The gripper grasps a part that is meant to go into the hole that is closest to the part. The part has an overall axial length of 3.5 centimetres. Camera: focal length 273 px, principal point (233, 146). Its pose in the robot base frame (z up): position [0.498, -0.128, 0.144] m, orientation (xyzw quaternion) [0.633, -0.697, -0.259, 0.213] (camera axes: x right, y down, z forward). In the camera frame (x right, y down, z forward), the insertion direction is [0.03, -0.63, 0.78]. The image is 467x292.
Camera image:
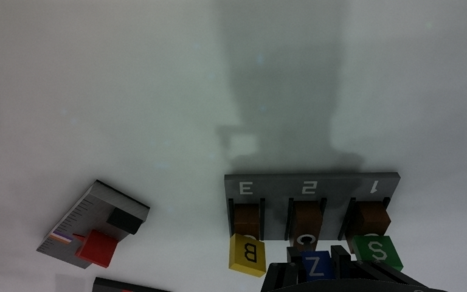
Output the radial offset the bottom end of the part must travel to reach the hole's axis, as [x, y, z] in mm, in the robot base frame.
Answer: [2.0, 0.2, 0.0]
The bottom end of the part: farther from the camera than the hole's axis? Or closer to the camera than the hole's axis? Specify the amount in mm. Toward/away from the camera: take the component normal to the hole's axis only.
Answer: 2 mm farther
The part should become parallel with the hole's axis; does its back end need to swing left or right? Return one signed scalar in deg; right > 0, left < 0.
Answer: -3
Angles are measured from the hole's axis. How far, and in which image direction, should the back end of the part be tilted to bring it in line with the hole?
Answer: 3° to the left
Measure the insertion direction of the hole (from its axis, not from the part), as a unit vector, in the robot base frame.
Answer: [0.00, 0.00, -1.00]
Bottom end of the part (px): (306, 241)
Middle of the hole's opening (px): (306, 239)
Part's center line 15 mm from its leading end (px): (311, 259)
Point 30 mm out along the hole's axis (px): (313, 279)
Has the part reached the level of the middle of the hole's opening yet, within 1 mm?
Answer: Yes
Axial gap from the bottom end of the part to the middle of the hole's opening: 1 mm
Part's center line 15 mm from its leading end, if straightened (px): (310, 260)
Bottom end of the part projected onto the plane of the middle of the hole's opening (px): (306, 241)
